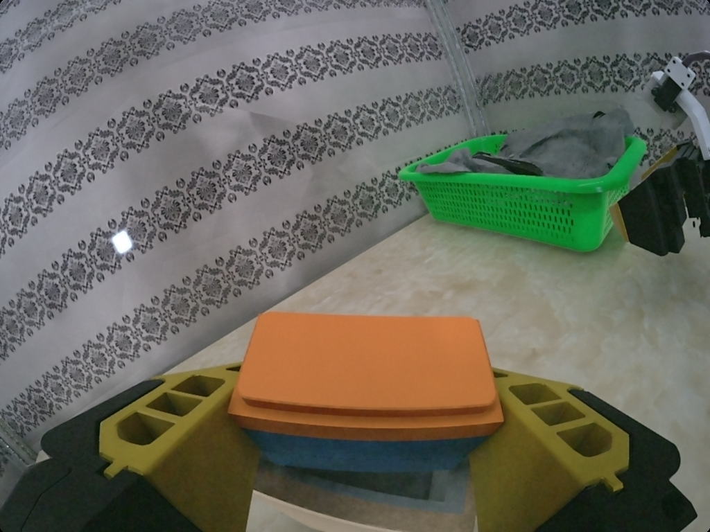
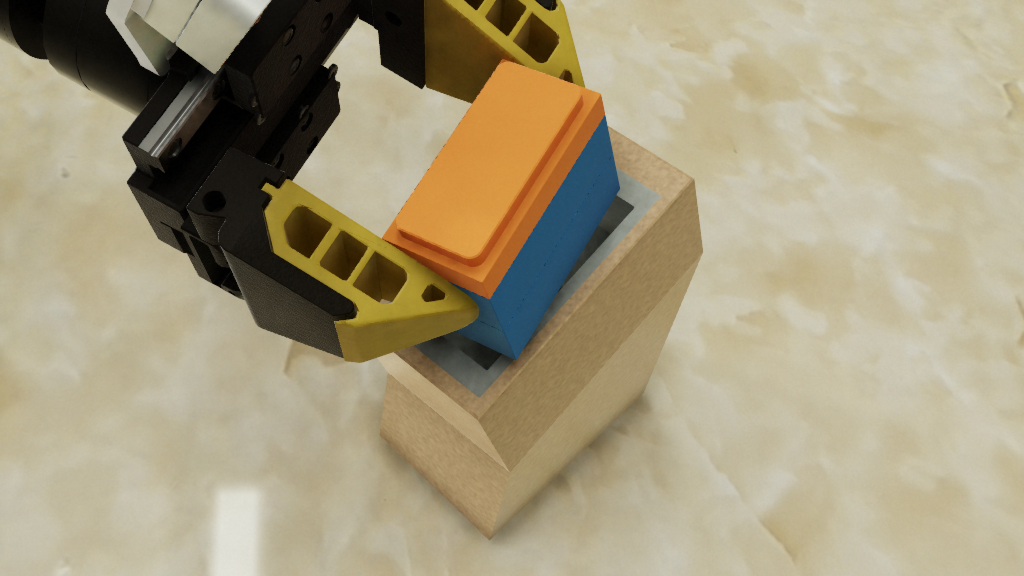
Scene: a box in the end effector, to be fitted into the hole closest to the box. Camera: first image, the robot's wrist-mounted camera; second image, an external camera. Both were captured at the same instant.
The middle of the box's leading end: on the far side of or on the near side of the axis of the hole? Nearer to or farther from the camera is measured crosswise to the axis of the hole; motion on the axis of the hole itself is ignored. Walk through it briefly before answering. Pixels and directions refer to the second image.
The second image: leading end at (524, 252), hole at (518, 256)
The first image: leading end at (364, 431), hole at (363, 442)
Let g be the gap along the axis, d the offset away from the second image's camera, and s the offset to the right in the second image
s ≈ 2.0 mm
In the second image it looks 0.2 mm out along the axis: 0.52 g + 0.86 d = 0.2
In the first image it looks 4.3 mm out along the axis: 0.29 g - 0.75 d + 0.59 s = 4.3
Solving: g = 4.4 mm, d = -2.4 mm
Answer: near side
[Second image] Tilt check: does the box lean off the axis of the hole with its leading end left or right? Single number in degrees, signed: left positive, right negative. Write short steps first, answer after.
Leading end at (524, 252)
50 mm back along its center line: (491, 160)
If it were straight, that would be at (489, 162)
The difference has a component of 2.4 px right
At about 3.77 px/mm, that's 2.4 / 3.77 = 0.6 mm
Its tail end leans asin(0.6 / 50) = 1° that way, so its leading end points left
Answer: 1
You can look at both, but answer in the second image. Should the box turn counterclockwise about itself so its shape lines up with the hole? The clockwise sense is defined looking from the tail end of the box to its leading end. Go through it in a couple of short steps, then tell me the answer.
Across its leading end, its midline runs from (470, 339) to (575, 171)
Matched to the hole, that would run from (453, 329) to (592, 179)
So it's rolled about 12° counterclockwise
Answer: no
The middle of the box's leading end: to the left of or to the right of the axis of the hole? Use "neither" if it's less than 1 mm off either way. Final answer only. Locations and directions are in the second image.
right
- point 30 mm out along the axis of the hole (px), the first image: (366, 414)
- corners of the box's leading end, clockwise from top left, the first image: (287, 390), (444, 394), (452, 469), (273, 463)
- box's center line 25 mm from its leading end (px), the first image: (365, 405)
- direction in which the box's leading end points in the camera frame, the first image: [0.01, 0.77, 0.63]
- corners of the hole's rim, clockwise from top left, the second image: (547, 150), (635, 207), (487, 370), (402, 304)
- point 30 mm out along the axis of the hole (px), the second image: (498, 205)
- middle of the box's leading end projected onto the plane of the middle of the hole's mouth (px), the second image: (527, 259)
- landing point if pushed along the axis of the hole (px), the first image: (364, 435)
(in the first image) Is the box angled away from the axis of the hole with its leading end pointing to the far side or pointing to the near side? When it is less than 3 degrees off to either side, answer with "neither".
neither
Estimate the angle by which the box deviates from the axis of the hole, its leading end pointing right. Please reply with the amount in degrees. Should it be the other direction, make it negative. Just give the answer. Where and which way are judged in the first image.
1
